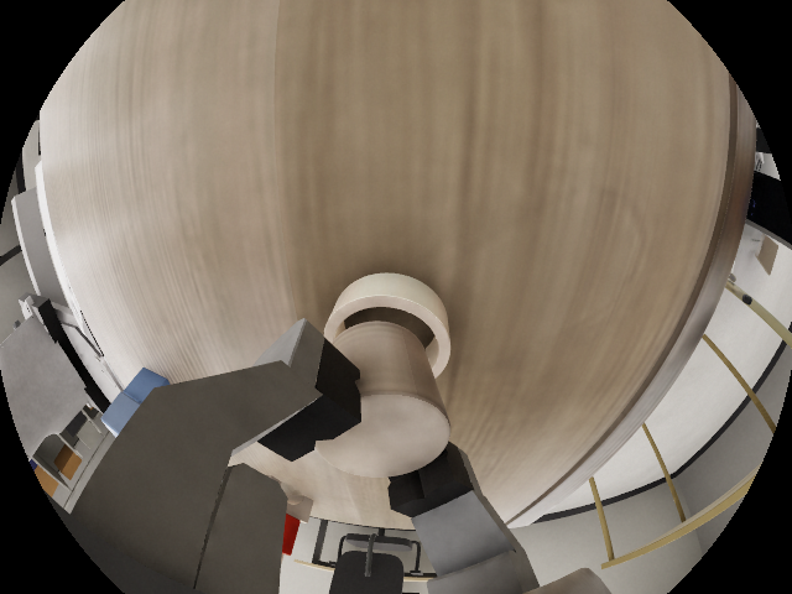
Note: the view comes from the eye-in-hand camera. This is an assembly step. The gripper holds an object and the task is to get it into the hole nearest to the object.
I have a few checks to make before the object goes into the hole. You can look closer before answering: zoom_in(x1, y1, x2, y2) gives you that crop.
zoom_in(240, 220, 520, 500)
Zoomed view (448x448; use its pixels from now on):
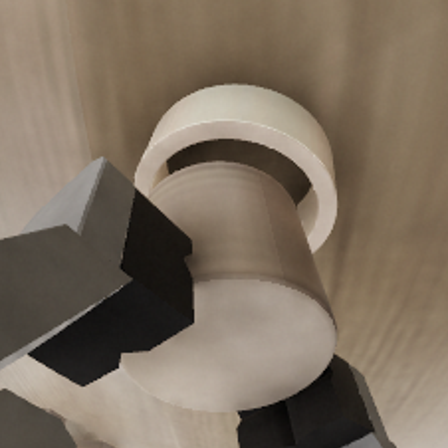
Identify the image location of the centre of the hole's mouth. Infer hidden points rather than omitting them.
(232, 210)
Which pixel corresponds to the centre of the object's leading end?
(218, 231)
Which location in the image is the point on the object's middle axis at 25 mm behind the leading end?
(226, 336)
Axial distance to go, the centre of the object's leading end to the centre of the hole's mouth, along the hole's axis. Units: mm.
7.2 mm
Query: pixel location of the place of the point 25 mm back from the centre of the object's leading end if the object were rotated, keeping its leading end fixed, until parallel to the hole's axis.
(195, 350)
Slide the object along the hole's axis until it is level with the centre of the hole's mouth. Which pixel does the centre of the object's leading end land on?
(223, 205)
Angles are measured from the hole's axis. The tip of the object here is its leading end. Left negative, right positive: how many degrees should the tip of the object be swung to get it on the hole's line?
9°
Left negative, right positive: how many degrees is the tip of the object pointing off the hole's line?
-9°
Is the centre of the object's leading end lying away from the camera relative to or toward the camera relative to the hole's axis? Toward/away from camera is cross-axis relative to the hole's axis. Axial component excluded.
toward
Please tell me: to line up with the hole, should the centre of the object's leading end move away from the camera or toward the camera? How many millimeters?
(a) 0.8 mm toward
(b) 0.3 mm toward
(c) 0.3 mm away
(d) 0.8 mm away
d
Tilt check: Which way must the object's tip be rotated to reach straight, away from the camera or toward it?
The tip must be rotated 10° toward the camera.
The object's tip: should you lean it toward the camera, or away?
toward
